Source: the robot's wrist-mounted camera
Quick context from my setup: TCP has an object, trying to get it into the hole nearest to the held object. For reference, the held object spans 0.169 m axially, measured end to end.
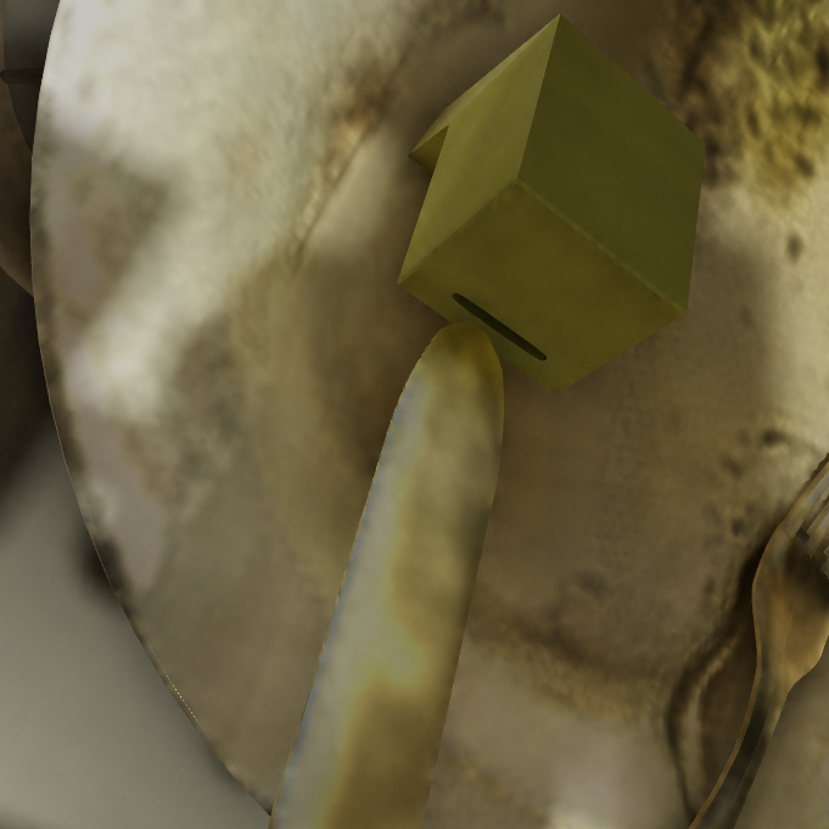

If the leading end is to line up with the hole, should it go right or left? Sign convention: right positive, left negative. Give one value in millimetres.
3.3

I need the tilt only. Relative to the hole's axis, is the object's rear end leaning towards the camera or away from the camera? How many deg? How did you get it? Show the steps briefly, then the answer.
If it were straight, the object would be seen about 48° from end-on
It's seen about 46° from end-on
Its rear end leans 48 - 46 = 2° towards the camera, so its leading end points away from the camera
Final answer: 2 degrees towards

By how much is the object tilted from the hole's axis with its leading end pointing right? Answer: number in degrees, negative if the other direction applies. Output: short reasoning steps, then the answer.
Leading end at (477, 329)
50 mm back along its center line: (397, 621)
If it were straight, that would be at (399, 626)
The difference has a component of 2.7 px left
At about 8.31 px/mm, that's 2.7 / 8.31 = 0.3 mm
Its rear end leans asin(0.3 / 50) = 0° that way
Final answer: 0

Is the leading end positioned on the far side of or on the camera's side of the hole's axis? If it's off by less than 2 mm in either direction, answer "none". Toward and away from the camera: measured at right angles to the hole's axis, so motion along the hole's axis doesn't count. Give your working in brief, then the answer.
Leading end at (477, 329), hole at (500, 327)
Gap along the axis ≈ 7.0 mm
Pushed straight in, it lands at (486, 295)
Its miss has a component of 27.8 px towards the camera
Scale that way ≈ 4.53 px/mm
Offset = 27.8 / 4.53 = 6.1 mm
Final answer: camera's side
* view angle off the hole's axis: 47 degrees
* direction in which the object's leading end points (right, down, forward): [0.18, -0.78, 0.59]
